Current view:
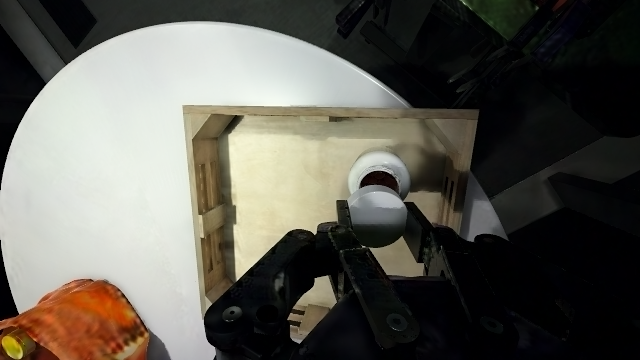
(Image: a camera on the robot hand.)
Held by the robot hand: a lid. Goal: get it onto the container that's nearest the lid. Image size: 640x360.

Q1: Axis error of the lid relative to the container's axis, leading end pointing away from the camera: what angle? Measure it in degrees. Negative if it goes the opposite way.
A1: -7

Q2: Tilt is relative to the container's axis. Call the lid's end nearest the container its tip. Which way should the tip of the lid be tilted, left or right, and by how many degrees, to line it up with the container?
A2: Right, 11 degrees

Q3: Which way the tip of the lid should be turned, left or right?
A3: It should be turned to the right.

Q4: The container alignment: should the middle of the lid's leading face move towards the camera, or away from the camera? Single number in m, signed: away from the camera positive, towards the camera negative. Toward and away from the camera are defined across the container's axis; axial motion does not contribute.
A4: -0.0051

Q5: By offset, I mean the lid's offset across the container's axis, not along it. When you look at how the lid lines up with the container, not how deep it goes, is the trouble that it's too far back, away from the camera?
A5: Yes

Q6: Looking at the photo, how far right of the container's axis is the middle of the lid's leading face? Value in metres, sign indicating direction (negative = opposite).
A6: -0.0035

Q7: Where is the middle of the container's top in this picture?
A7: (378, 189)

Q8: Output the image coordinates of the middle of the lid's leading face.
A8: (373, 213)

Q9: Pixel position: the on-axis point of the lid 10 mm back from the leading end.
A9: (376, 220)

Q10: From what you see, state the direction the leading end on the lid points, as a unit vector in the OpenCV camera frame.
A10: [0.02, -0.32, 0.95]

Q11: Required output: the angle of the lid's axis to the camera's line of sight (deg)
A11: 28 degrees

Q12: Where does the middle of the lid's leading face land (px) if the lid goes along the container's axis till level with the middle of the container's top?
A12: (374, 195)

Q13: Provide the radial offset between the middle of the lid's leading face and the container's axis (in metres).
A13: 0.0062 m
